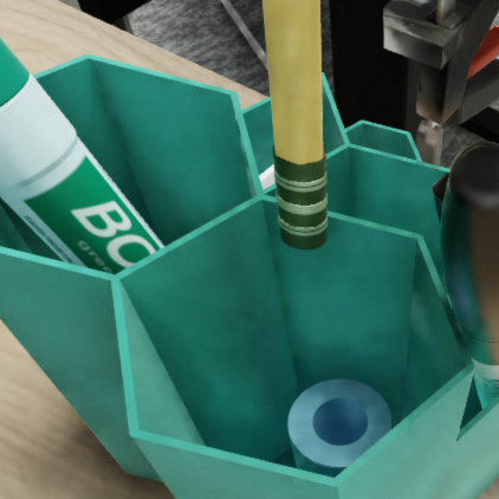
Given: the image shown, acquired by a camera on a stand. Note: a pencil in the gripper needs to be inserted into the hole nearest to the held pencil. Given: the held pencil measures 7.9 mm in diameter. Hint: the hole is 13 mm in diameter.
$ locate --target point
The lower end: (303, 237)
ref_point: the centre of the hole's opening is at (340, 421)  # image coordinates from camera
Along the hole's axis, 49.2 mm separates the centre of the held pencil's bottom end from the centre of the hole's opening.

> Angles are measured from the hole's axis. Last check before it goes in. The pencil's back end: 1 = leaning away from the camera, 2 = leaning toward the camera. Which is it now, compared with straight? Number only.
1

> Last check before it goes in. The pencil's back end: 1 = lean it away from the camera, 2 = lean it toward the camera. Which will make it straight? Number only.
2

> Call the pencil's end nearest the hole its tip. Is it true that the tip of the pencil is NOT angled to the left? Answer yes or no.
no

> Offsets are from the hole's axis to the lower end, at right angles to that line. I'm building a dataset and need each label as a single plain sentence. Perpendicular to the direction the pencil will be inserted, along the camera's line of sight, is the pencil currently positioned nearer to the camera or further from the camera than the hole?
It is positioned further from the camera.

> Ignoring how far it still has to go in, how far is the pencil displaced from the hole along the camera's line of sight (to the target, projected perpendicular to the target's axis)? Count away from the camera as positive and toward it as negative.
+7.4 mm
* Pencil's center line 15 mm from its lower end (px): (299, 149)
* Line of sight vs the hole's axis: 31°
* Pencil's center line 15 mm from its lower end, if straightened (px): (293, 157)
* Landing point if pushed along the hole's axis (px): (324, 396)
